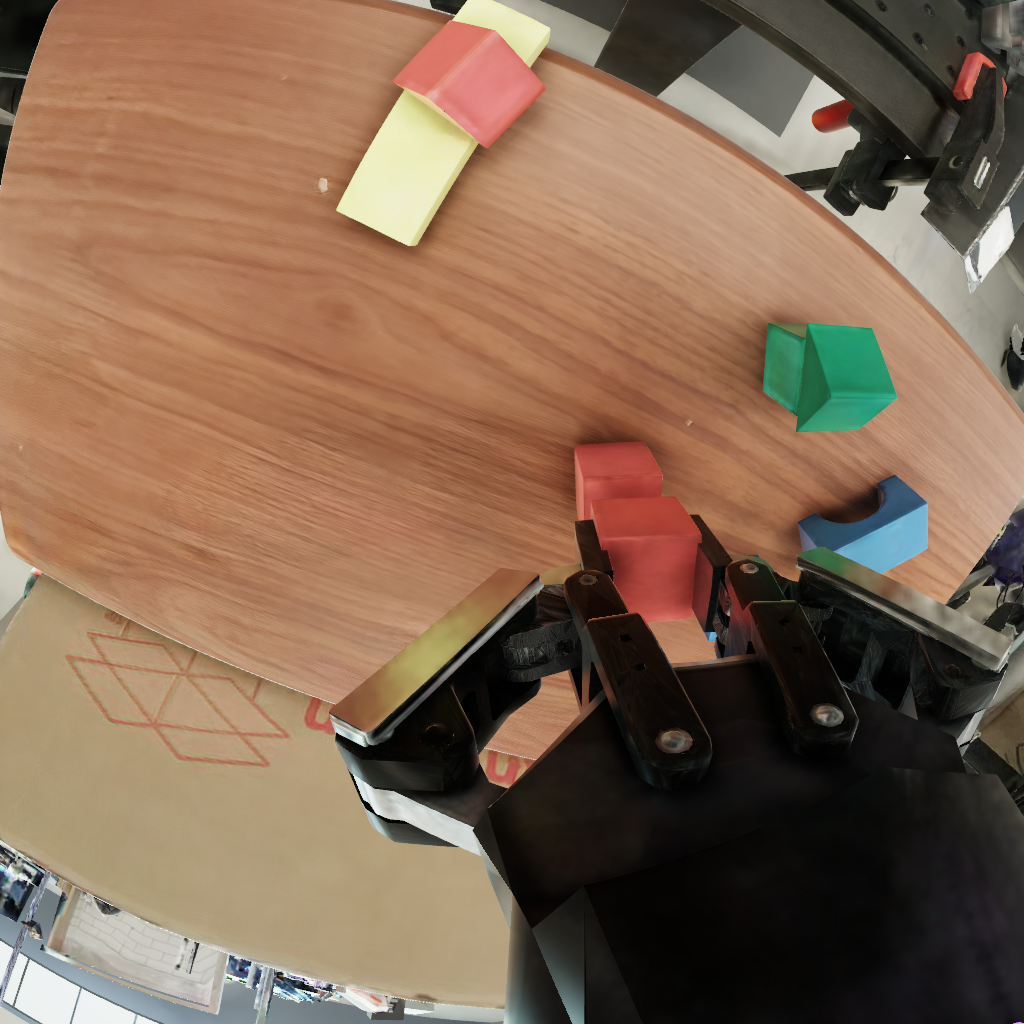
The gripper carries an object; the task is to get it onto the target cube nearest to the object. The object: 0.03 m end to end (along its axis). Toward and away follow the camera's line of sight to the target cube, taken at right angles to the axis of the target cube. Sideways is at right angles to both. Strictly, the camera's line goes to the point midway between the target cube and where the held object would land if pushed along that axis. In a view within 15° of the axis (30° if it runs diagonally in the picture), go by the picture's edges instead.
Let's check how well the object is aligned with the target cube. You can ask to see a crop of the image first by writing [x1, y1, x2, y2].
[530, 380, 760, 610]
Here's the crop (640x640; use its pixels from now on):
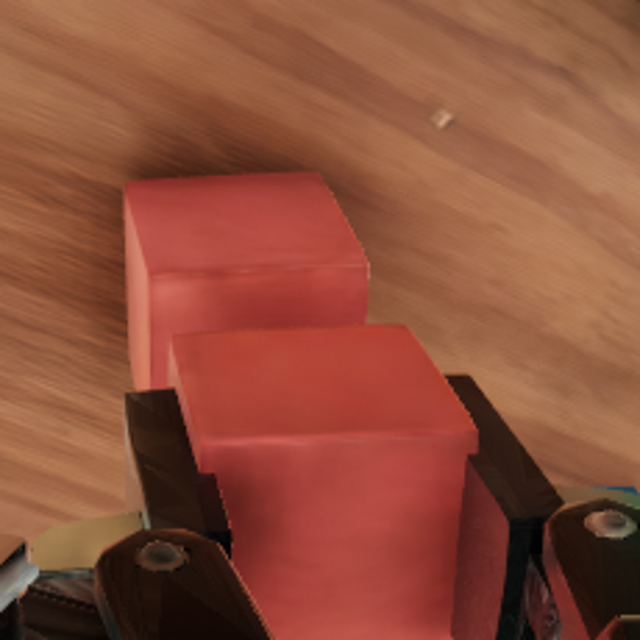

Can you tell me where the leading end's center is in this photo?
x=285, y=436

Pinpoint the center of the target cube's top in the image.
x=258, y=368

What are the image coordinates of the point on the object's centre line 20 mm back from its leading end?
x=317, y=512

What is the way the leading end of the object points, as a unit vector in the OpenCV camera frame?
[0.03, -0.38, 0.93]

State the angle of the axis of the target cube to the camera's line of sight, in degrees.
32

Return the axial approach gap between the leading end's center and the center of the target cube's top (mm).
16

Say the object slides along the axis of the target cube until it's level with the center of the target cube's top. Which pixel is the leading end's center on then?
x=262, y=370

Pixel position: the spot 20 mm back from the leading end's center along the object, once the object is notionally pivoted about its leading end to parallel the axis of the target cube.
x=319, y=534

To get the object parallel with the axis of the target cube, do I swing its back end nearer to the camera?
No

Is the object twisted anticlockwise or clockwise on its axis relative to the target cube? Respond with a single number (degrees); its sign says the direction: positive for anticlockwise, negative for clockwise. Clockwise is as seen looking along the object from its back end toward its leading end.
-1

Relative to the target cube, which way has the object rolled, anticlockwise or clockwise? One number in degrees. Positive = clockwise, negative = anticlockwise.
+1

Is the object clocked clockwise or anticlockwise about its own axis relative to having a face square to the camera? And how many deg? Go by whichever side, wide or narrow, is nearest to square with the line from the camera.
23 degrees clockwise
